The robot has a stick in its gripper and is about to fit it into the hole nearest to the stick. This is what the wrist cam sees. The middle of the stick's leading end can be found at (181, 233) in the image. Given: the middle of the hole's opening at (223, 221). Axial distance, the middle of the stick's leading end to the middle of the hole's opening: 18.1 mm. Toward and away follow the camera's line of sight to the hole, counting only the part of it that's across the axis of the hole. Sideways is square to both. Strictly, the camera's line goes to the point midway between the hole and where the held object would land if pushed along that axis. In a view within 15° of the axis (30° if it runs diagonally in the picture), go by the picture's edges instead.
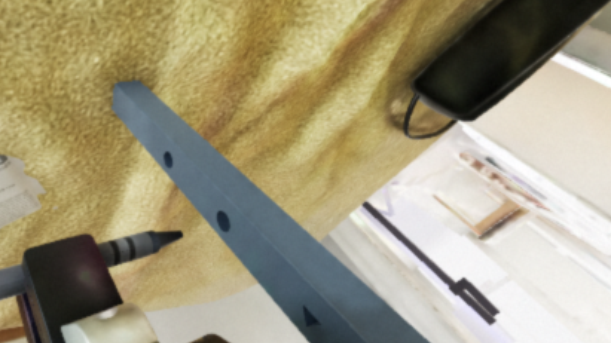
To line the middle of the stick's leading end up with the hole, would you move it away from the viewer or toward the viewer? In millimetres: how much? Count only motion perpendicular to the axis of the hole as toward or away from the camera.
0.1 mm away
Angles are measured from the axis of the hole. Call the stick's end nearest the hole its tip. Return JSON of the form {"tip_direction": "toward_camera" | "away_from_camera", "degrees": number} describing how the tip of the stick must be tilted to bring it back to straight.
{"tip_direction": "toward_camera", "degrees": 8}
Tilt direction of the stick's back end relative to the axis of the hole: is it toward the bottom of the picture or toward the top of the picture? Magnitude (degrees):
0 degrees
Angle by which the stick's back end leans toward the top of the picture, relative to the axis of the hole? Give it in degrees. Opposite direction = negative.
0
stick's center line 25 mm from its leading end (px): (120, 251)
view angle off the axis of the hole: 56 degrees
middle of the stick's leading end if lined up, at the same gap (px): (181, 233)
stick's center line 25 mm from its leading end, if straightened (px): (116, 252)
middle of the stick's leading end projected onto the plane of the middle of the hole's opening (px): (223, 221)
